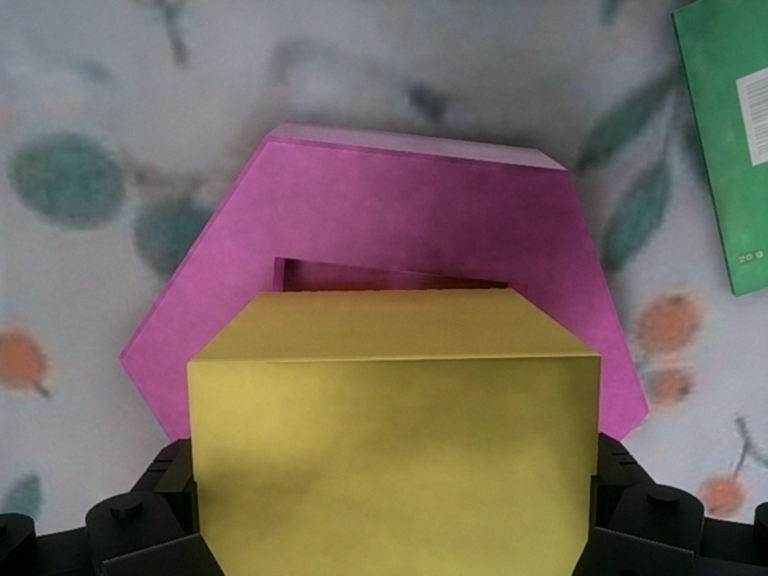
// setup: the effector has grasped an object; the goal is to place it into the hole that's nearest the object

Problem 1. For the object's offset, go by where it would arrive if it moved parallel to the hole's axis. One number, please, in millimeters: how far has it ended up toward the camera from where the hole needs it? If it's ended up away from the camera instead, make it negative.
-3.9 mm

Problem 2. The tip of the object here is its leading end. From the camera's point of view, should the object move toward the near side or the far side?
Toward the near side.

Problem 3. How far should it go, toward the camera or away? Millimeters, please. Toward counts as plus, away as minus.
+3.9 mm

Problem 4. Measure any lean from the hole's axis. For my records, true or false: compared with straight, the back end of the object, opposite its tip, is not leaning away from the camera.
True

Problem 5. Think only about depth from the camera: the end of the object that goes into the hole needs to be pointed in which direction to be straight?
Toward the camera

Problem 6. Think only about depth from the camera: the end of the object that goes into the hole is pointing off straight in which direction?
Away from the camera

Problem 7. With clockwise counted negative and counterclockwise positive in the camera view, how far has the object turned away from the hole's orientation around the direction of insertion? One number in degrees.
+7°

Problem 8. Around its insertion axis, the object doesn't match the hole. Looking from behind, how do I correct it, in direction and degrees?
Clockwise by 7°
